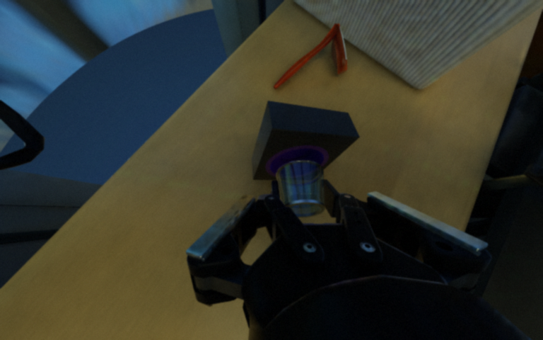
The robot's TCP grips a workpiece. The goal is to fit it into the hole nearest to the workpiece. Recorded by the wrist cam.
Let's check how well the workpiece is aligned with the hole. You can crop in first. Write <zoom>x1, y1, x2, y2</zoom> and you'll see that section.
<zoom>250, 140, 360, 250</zoom>
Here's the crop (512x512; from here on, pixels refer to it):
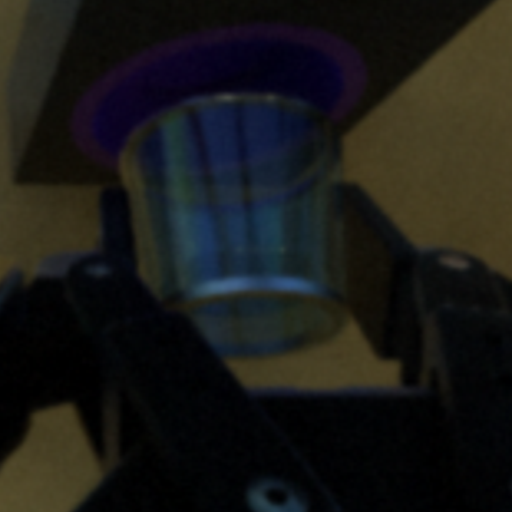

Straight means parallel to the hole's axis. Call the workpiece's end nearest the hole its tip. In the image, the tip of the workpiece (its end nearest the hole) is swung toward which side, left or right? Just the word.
right

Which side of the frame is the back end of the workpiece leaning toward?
Left

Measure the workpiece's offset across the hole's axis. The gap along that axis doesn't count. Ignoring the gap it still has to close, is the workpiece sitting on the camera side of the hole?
No

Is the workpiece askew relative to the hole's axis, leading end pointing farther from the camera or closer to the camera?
Farther

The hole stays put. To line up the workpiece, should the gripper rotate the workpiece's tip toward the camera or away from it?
Rotate the tip 8° toward the camera.

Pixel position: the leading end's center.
[228, 157]

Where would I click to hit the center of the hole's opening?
[216, 113]

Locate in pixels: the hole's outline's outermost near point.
[201, 46]

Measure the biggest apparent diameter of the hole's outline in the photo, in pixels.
255 px

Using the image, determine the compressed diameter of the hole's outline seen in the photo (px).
119 px

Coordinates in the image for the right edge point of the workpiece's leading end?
[341, 141]

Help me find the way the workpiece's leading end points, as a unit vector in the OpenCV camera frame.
[0.00, -0.82, 0.57]

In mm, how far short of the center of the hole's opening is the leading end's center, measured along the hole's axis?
6.8 mm

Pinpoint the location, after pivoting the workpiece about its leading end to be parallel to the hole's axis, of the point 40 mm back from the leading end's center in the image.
[267, 334]

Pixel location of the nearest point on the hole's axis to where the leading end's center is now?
[222, 140]

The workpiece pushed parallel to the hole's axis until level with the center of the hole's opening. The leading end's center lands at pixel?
[222, 131]

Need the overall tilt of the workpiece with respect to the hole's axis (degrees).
10 deg
